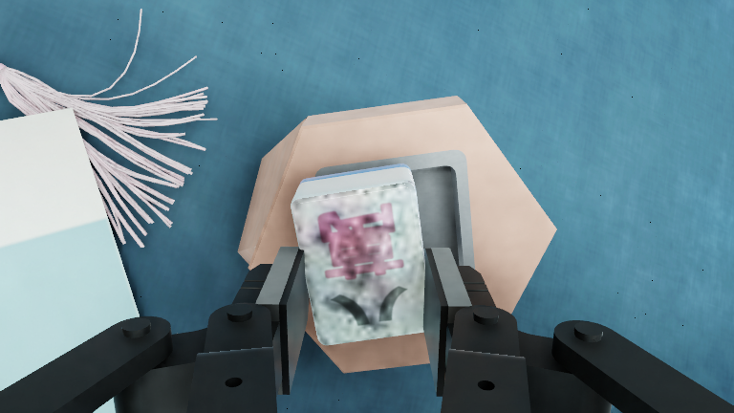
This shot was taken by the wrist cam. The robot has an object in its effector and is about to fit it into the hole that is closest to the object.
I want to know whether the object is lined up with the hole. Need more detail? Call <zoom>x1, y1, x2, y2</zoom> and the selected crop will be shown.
<zoom>180, 50, 500, 370</zoom>
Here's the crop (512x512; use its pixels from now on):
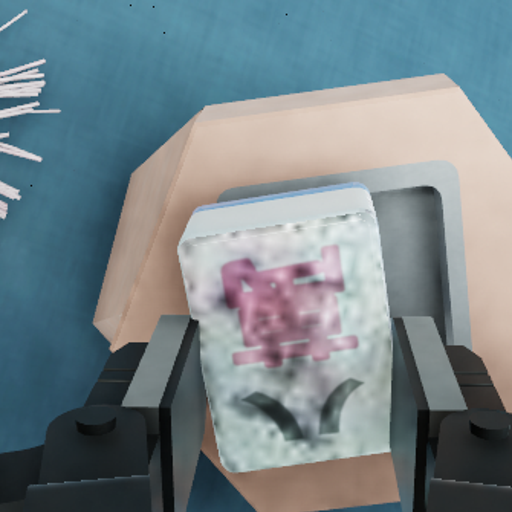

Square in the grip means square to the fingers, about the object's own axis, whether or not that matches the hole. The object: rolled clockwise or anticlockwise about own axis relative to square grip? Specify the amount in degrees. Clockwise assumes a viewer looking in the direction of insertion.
9 degrees anticlockwise

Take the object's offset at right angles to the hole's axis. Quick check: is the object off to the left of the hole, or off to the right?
It's off to the left.

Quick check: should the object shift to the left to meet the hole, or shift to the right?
It should shift to the right.

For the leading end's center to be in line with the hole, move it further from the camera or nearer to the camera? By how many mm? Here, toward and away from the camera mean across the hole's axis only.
5.4 mm further

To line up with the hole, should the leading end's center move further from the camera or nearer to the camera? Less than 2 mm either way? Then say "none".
further

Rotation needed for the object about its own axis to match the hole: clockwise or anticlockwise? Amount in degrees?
1 degree clockwise

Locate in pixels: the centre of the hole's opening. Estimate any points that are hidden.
(353, 319)

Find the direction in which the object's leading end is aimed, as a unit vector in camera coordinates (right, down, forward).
[0.01, -0.29, 0.96]

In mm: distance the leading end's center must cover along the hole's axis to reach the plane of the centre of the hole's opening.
4.5 mm

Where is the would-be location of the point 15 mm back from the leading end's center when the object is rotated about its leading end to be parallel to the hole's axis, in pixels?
(296, 335)

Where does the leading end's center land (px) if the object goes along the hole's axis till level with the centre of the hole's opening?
(297, 295)
